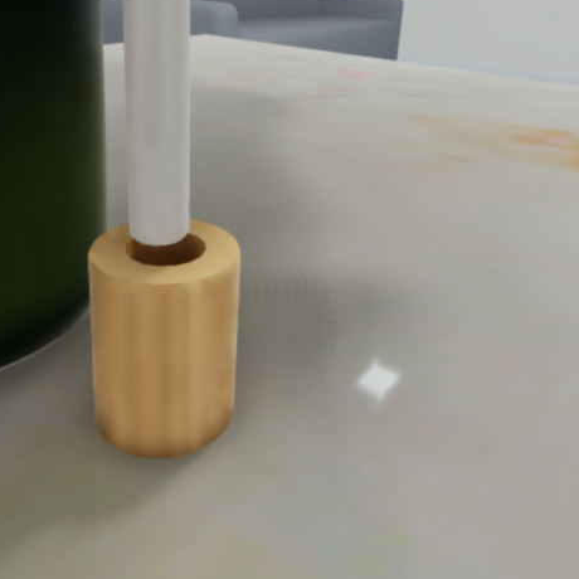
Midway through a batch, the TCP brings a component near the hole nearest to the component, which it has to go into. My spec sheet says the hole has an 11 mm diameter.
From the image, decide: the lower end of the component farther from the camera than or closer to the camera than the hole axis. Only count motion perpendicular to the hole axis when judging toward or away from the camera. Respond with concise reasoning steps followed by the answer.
Bottom at [159, 234], hole at [166, 247]
Gap along the axis ≈ 2.7 mm
Pushed straight in, it lands at [159, 252]
Its miss has a component of 5.2 px closer to the camera
Scale that way ≈ 3.26 px/mm
Offset = 5.2 / 3.26 = 1.6 mm
Final answer: Closer
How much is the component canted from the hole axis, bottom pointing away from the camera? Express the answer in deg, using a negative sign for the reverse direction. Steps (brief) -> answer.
If it were straight, the component would be seen about 65° from end-on
It's seen about 65° from end-on
Its back end leans 65 - 65 = 0°
Final answer: 0
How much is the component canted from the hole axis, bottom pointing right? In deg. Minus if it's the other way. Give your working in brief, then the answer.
Bottom at [159, 234]
30 mm back along its center line: [156, 6]
If it were straight, that would be at [158, 6]
The difference has a component of 2.4 px left
At about 8.5 px/mm, that's 2.4 / 8.5 = 0.3 mm
Its back end leans asin(0.3 / 30) = 1° that way, so its bottom points right
Final answer: +1
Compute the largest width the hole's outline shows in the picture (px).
81
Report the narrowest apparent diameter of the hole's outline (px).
35
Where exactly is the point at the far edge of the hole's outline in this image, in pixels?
[165, 230]
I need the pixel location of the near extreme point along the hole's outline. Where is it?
[166, 266]
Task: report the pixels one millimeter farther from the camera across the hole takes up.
3.2
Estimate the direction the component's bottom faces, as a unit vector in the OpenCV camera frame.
[-0.05, 0.95, 0.31]
